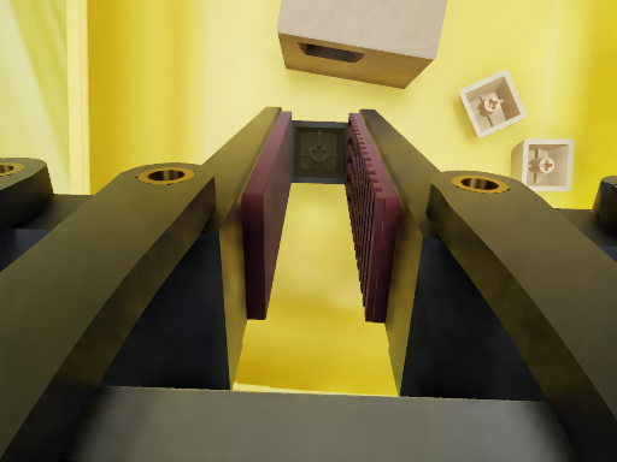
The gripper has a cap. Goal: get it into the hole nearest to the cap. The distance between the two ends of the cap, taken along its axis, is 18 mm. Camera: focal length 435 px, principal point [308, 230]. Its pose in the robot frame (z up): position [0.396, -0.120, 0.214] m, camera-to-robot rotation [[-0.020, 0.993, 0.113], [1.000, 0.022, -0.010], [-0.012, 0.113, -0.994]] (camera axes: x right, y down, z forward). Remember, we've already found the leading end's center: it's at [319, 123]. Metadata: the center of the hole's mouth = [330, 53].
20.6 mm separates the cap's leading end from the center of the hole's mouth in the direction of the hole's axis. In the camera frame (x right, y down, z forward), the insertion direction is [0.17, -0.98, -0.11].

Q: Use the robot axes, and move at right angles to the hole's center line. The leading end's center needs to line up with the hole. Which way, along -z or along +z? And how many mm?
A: -z, 1 mm

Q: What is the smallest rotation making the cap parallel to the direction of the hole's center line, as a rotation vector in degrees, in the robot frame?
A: [1, 5, -8]

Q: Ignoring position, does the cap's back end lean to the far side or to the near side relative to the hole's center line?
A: Near side

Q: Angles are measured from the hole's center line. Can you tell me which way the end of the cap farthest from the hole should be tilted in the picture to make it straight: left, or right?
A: Left

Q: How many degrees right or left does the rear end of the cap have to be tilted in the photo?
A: 8° left.

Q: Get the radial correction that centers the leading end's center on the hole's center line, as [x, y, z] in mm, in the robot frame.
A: [0.0, -0.3, -0.6]
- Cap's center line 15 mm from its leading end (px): [318, 174]
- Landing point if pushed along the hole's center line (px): [331, 53]
